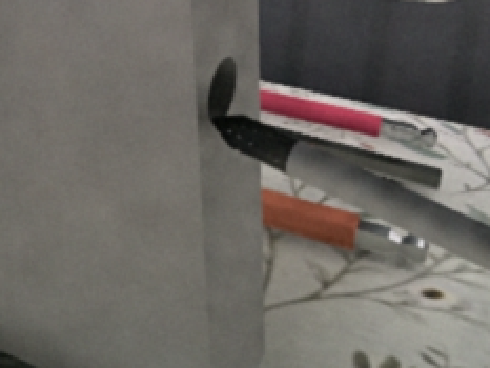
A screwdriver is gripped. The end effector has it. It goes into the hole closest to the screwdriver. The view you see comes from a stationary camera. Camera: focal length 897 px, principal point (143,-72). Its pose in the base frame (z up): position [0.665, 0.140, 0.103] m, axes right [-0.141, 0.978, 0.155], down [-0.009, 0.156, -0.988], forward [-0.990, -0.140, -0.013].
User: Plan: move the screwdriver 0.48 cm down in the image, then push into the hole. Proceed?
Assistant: Not yet. That move goes the wrong way. Swing the screwdriver's tail end 9° up in the image and 4° away from the camera, pivoting on its leading end. Shift the screwdriver 0.48 cm up in the image. Then push it straight in.
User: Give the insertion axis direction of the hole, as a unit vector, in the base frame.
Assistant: [-0.36, -0.93, 0.00]
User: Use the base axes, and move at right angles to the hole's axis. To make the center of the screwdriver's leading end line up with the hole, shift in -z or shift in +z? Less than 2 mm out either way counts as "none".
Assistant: +z
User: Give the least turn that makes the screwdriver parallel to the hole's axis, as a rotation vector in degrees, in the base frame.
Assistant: [7, -3, 6]
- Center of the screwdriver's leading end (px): (213,119)
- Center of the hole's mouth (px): (222,90)
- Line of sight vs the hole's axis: 68°
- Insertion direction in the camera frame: [-0.86, -0.14, 0.48]
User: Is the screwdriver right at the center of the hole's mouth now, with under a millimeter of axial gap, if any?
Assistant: Yes
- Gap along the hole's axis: 0.01 cm
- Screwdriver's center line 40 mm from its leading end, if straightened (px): (479,192)
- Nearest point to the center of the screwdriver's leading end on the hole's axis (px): (223,90)
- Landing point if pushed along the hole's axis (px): (212,119)
